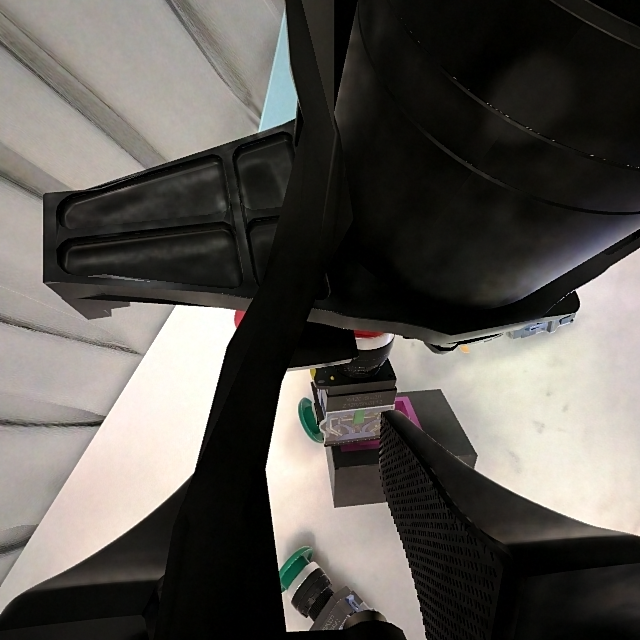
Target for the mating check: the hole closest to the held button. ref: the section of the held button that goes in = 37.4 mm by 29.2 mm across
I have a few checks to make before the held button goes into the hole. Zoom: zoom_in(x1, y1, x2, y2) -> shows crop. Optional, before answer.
zoom_in(210, 250, 480, 520)
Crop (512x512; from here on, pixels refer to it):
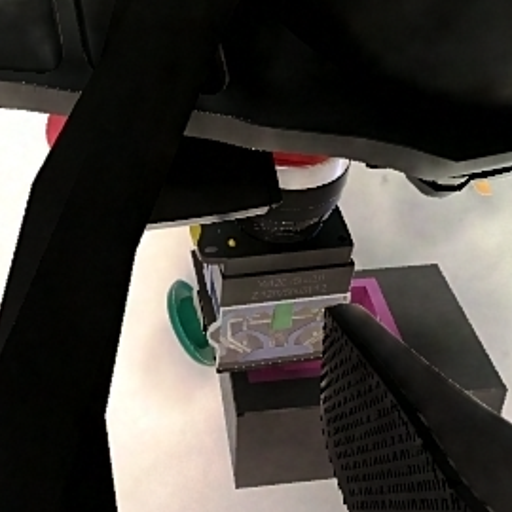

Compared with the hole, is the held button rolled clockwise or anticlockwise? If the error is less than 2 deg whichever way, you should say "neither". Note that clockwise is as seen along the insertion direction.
anticlockwise

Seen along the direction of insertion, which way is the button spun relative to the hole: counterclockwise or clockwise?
It's spun counterclockwise.

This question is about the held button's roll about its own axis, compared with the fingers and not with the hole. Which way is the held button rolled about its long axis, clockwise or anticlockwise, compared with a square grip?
clockwise

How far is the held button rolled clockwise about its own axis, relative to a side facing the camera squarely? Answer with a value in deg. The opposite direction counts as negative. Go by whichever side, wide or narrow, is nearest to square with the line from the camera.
-20

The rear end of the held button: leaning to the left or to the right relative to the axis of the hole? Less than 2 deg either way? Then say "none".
right

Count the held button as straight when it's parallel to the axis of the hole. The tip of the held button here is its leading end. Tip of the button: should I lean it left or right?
Right.

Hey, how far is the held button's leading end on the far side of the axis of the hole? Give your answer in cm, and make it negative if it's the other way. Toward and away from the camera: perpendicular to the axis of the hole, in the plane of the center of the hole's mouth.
-1.49

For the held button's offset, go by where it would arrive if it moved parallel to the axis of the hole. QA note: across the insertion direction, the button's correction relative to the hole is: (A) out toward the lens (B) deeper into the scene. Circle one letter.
B

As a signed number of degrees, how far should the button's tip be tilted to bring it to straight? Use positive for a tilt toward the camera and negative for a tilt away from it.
+4°

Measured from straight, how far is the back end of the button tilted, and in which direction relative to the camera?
4°, toward the camera
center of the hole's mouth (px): (316, 326)
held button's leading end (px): (264, 321)
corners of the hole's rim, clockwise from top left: (245, 295), (365, 285), (396, 359), (261, 372)
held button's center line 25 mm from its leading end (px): (272, 256)
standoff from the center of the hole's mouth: 1.50 cm
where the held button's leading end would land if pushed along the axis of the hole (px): (262, 359)
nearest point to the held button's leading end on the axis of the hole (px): (320, 288)
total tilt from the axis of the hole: 6 deg
